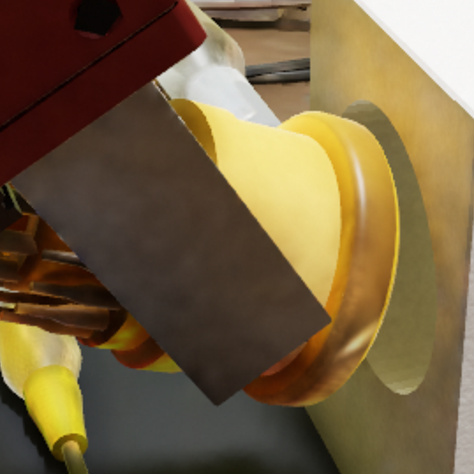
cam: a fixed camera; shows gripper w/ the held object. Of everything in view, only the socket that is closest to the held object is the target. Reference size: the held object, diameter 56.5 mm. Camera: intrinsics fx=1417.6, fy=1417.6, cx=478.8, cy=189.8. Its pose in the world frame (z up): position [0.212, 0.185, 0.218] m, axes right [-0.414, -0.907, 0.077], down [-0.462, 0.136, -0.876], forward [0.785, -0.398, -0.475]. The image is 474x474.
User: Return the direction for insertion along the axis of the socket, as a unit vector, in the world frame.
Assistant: [0.00, -1.00, 0.00]
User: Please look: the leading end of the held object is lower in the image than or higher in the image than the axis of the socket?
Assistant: Lower
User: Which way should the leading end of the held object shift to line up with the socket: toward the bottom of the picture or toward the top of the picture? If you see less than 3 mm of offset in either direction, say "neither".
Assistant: neither
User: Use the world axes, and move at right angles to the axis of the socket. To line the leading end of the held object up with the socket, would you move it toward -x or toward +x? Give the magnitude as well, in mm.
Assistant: 1 mm +x
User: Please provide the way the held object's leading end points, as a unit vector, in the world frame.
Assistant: [0.04, -0.93, -0.38]
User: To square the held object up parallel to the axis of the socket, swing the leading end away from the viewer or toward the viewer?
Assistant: Toward
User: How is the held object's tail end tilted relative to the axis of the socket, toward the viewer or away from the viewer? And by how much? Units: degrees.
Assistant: 15° toward
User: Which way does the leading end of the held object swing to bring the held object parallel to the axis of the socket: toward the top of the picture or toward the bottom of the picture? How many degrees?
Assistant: 17° up
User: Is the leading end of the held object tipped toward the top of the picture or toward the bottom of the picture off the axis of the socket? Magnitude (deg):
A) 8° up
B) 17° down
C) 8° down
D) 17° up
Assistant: B
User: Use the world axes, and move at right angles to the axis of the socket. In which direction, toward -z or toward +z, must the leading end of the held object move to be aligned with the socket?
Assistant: +z
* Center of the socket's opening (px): (378, 247)
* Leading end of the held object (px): (324, 262)
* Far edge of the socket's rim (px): (334, 254)
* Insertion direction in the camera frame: [0.91, -0.14, 0.40]
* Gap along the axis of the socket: 11 mm
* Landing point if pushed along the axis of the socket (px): (379, 253)
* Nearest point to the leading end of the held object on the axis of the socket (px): (322, 256)
